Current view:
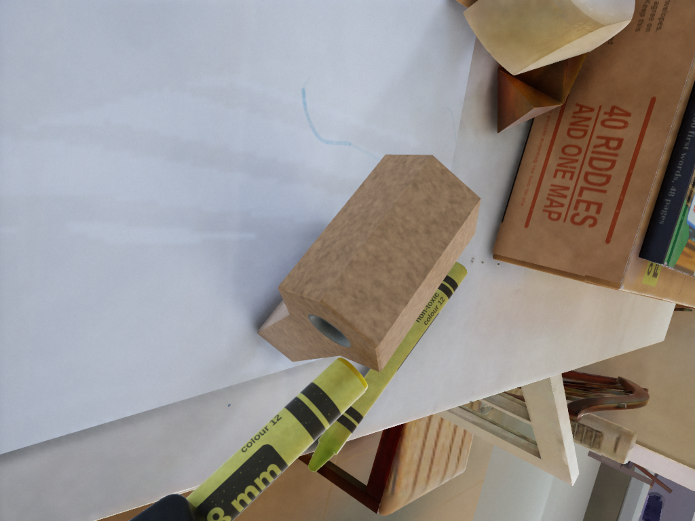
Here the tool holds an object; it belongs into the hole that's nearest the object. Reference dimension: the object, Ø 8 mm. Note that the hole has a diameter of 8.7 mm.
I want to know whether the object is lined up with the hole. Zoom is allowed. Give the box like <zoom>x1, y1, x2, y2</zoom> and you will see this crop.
<zoom>200, 260, 460, 520</zoom>
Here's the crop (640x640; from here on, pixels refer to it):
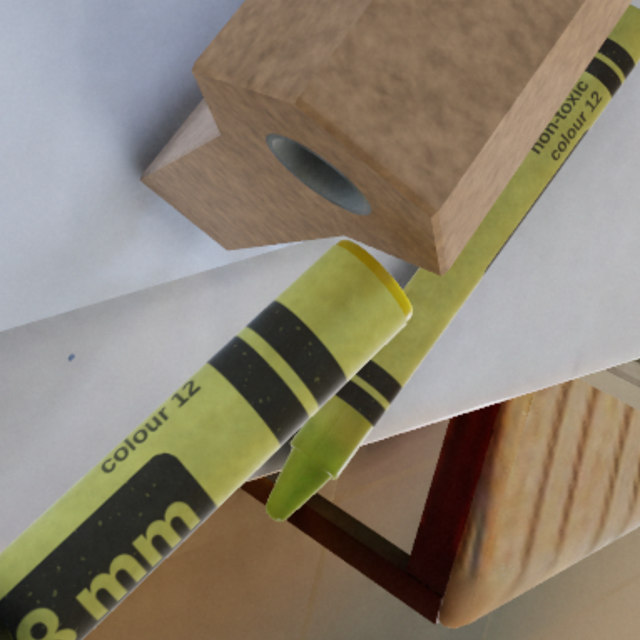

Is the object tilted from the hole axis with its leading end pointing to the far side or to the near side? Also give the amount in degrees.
0 degrees

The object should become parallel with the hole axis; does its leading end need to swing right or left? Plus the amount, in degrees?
11 degrees left

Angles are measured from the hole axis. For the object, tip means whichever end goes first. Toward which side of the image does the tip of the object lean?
Right

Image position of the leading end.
(378, 276)

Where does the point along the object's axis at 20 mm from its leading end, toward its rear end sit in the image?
(177, 467)

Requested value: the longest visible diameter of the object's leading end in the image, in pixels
107

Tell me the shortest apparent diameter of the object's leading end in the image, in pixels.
24

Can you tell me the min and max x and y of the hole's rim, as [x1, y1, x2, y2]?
[272, 139, 364, 210]

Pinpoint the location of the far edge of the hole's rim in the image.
(311, 187)

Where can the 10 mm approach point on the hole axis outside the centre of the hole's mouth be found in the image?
(239, 279)

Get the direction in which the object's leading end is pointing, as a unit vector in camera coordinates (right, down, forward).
[0.72, -0.61, 0.34]

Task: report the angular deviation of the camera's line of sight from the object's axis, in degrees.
77

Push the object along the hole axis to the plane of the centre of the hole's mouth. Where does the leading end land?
(404, 238)
